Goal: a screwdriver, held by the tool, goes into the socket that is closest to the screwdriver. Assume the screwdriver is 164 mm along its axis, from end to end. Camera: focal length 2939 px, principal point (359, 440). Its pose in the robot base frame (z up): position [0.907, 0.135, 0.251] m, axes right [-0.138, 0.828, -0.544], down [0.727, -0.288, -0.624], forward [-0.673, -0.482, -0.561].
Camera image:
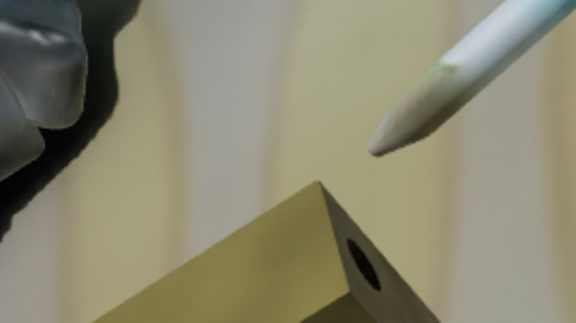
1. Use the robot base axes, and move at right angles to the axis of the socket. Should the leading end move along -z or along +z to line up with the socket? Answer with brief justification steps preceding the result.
Move down in the image ≈ 9.8 mm, along [0.50, 0.16, -0.85]
Move farther from the camera ≈ 2.4 mm, along [-0.81, -0.27, -0.52]
z: 9.8 × -0.85 + 2.4 × -0.52 = -9.6 mm
Answer: -z

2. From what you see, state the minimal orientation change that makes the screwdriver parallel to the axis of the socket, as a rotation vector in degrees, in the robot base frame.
[-9, -3, -3]

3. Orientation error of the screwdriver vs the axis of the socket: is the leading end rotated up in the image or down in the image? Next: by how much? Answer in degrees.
Down, 10°

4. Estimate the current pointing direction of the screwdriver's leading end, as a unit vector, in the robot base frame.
[0.36, -0.92, -0.16]

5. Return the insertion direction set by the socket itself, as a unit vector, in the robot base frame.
[0.31, -0.95, 0.00]

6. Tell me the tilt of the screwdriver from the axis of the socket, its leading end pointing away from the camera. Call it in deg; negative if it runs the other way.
3

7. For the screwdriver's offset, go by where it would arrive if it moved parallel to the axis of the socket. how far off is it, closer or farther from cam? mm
closer, 2.4 mm

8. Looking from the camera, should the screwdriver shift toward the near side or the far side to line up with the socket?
Far side

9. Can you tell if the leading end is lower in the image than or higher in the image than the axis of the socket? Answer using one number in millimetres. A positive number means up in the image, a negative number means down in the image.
9.8

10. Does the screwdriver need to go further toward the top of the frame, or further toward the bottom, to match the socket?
Further toward the bottom
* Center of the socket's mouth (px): (363, 264)
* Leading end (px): (371, 153)
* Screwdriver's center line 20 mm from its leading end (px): (507, 29)
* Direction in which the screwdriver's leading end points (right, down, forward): [-0.72, 0.63, 0.30]
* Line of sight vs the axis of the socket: 78°
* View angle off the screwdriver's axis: 77°
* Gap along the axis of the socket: 7.8 mm
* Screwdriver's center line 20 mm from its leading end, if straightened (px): (527, 54)
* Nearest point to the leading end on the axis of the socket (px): (423, 228)
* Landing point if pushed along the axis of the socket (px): (312, 190)
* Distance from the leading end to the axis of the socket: 10.1 mm
